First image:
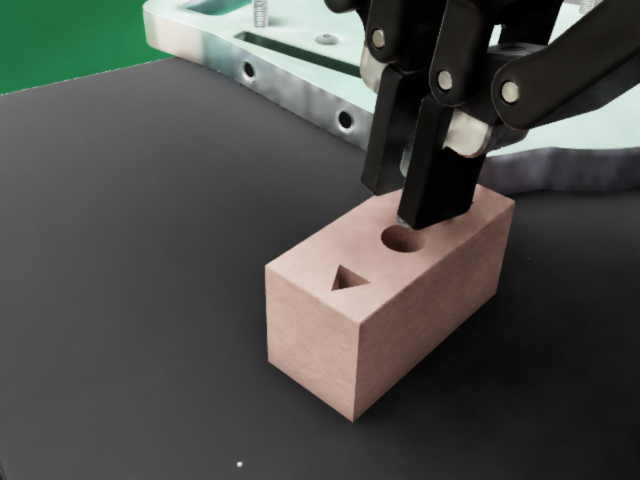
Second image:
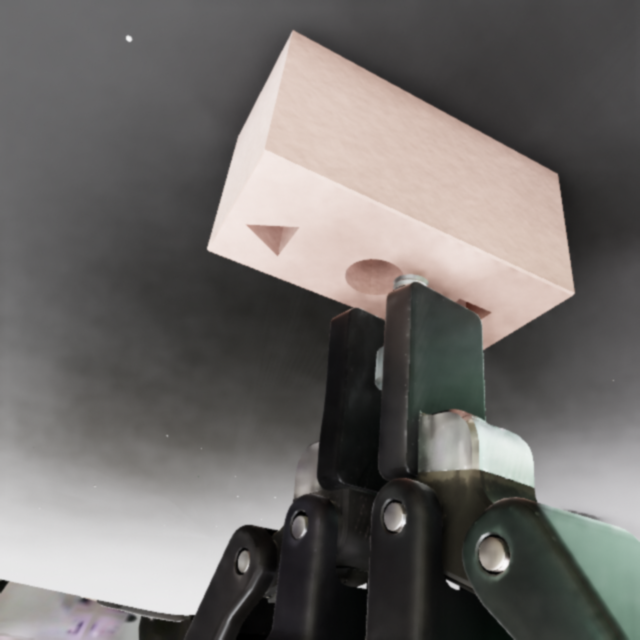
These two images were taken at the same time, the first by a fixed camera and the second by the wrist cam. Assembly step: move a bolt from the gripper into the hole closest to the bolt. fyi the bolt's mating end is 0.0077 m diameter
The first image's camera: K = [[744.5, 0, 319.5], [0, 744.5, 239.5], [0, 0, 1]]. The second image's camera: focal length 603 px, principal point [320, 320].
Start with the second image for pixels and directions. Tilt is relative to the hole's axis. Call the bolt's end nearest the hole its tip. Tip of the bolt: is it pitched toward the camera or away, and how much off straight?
Toward, 7°
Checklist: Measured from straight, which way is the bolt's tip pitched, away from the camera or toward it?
The tip is pitched 7° toward the camera.
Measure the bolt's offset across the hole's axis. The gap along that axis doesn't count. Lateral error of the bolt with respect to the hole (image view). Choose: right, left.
Right
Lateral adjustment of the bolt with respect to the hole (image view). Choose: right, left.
Left
